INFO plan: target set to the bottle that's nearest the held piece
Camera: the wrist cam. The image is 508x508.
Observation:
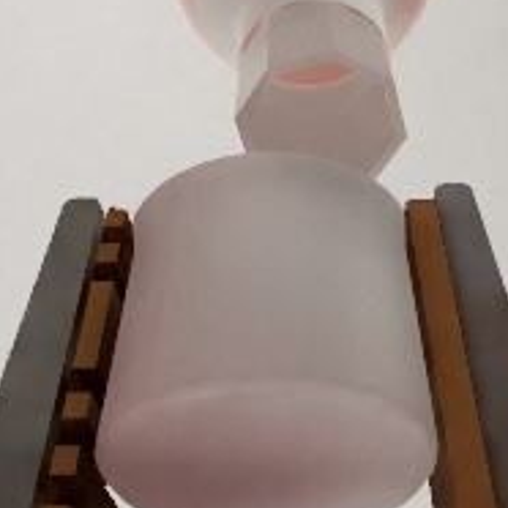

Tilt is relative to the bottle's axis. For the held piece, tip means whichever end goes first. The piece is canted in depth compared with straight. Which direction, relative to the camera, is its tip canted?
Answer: Toward the camera
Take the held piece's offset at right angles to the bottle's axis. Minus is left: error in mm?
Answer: -7.1 mm
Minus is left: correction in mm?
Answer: 7.1 mm
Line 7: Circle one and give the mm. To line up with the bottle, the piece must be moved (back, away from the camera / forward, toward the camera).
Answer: Forward, toward the camera, 1.4 mm
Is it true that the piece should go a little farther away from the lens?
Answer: No
